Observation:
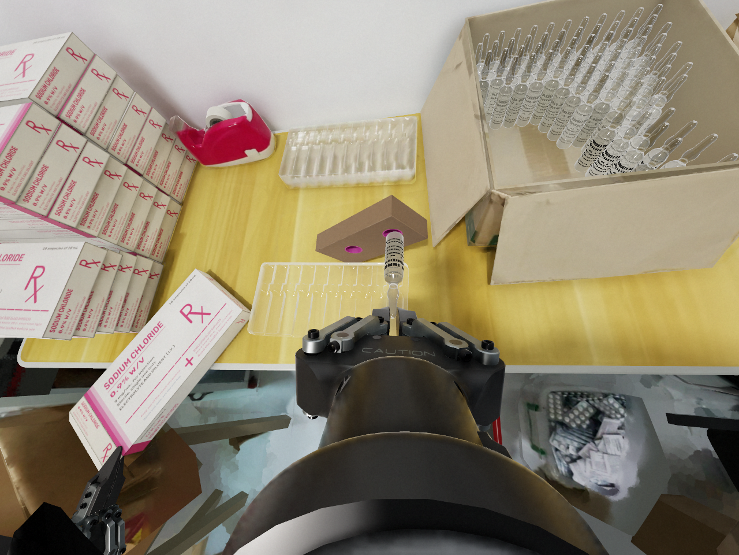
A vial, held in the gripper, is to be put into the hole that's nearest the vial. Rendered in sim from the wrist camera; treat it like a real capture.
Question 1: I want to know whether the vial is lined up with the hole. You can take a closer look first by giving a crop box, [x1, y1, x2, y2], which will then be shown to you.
[340, 220, 440, 320]
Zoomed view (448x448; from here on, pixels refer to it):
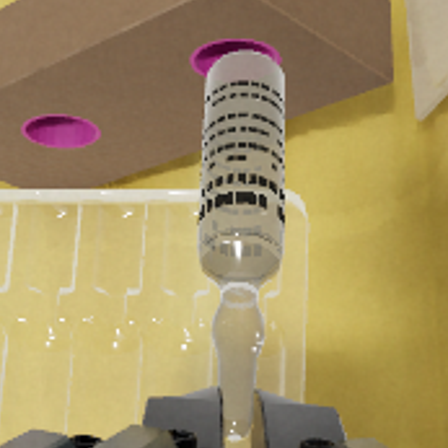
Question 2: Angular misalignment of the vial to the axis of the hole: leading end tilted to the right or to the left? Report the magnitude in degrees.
right, 1°
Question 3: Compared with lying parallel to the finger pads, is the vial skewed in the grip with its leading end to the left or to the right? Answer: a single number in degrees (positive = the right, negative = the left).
0
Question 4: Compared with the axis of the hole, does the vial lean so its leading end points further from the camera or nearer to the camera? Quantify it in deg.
further, 18°
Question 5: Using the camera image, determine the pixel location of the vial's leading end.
(245, 76)
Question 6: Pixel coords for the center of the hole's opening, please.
(235, 61)
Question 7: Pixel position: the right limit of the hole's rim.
(276, 60)
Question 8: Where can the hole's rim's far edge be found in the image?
(235, 80)
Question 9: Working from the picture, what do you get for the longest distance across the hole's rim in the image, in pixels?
82 px
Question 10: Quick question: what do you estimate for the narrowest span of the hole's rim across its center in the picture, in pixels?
39 px
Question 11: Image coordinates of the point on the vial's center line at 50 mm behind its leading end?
(240, 249)
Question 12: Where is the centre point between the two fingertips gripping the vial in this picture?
(234, 400)
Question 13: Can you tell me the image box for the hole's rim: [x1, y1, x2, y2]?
[194, 40, 276, 80]
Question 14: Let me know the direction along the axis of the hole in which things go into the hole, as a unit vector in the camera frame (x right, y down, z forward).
[0.04, -0.94, 0.33]
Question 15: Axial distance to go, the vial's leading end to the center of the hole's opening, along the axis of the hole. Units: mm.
4.9 mm
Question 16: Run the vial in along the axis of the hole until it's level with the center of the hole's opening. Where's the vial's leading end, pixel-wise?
(245, 57)
